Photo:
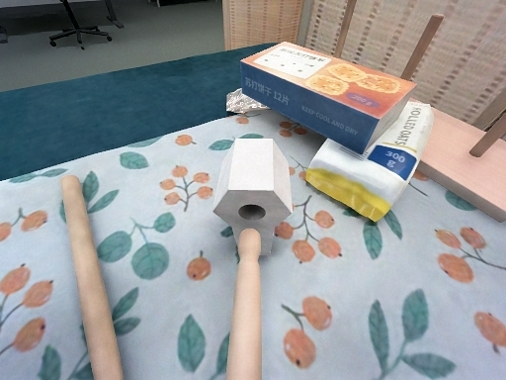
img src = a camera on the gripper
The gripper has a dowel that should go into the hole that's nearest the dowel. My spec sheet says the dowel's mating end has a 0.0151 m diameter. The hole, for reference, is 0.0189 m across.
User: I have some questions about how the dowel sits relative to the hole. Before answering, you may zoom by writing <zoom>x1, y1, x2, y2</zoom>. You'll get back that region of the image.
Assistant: <zoom>200, 190, 330, 320</zoom>
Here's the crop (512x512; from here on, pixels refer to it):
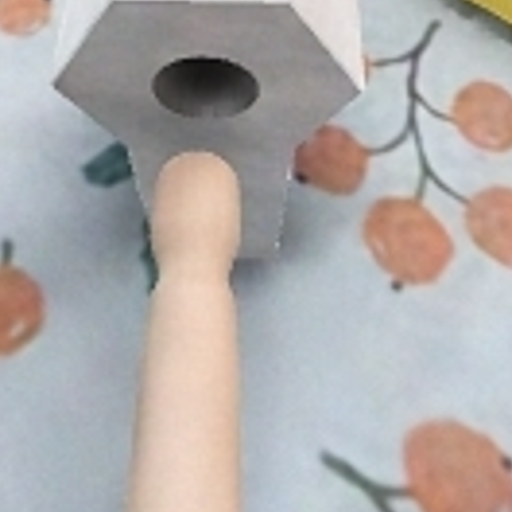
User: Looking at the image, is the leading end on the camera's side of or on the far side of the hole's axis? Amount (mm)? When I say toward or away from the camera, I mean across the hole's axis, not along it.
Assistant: 10 mm to the far side
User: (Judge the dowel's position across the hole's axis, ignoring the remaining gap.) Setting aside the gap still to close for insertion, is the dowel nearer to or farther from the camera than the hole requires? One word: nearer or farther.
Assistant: farther
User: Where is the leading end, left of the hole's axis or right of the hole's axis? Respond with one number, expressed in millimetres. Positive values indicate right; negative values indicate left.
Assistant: -1
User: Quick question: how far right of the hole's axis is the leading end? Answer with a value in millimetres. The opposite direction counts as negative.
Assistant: -1
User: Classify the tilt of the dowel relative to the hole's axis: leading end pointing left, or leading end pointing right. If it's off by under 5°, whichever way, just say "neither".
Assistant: neither
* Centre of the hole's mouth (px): (205, 89)
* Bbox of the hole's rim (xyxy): [151, 56, 259, 119]
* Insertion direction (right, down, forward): [0.05, -0.76, 0.65]
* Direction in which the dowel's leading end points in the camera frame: [0.03, -0.74, 0.67]
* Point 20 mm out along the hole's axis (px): (199, 192)
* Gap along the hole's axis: 8 mm
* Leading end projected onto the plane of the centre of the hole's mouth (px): (200, 119)
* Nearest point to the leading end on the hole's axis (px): (203, 127)
